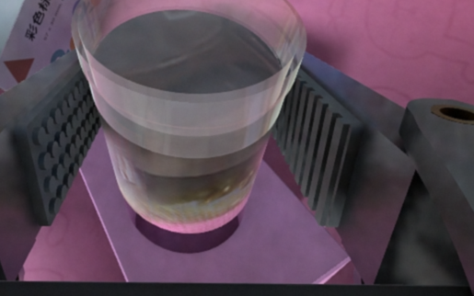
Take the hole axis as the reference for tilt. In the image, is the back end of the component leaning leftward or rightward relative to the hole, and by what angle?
Rightward, 3°

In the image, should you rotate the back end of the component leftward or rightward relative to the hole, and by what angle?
Leftward, 3°

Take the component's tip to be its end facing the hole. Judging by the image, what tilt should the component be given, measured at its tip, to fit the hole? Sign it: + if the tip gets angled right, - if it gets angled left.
3°

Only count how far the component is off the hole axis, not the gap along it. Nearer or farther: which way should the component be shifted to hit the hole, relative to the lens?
Farther

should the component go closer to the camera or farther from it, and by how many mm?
farther from the camera, 2.8 mm

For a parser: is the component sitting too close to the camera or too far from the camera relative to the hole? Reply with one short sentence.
It is too close to the camera.
